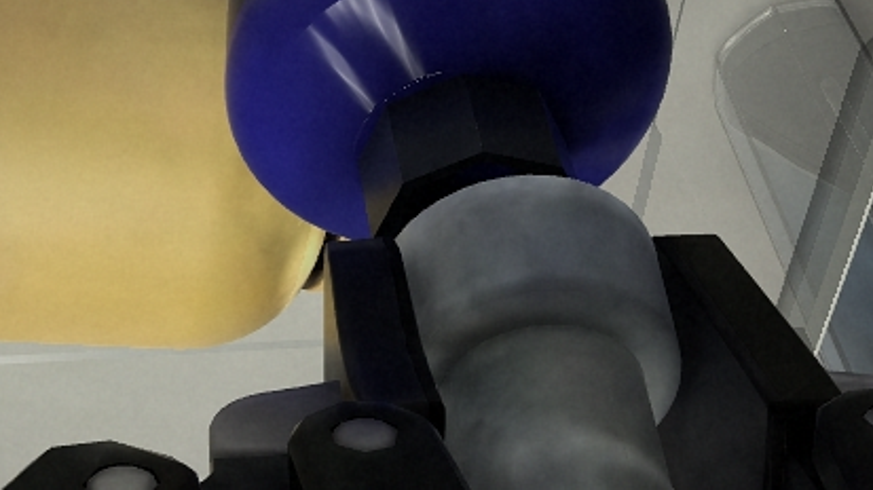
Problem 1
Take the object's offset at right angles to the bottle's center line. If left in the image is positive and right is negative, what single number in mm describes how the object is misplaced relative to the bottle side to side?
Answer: -2.1 mm

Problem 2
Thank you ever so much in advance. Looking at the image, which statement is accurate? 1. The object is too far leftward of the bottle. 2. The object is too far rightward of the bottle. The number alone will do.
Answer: 2

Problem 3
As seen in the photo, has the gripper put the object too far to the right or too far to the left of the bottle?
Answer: It has put it too far to the right.

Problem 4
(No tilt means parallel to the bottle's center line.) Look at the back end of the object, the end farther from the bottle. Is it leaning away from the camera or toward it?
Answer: Toward it
